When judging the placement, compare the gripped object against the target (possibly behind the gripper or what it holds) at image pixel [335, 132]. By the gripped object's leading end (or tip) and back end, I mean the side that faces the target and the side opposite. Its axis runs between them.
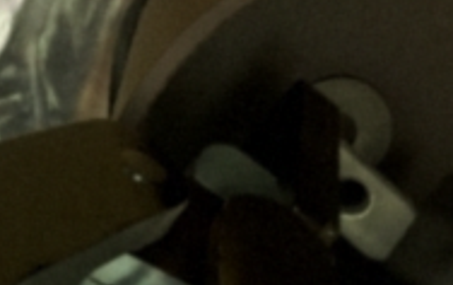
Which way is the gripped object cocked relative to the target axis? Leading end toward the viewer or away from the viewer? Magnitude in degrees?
0 deg
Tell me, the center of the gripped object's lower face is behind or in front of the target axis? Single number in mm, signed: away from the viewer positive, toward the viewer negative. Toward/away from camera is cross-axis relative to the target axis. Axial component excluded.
-3.0
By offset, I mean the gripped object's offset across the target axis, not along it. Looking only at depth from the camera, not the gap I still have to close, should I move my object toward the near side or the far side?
Toward the far side.
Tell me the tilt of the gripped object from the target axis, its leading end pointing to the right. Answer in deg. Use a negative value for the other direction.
0
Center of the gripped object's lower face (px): [348, 188]
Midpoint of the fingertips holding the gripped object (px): [352, 185]
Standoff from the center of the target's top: 28.8 mm
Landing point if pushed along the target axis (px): [332, 116]
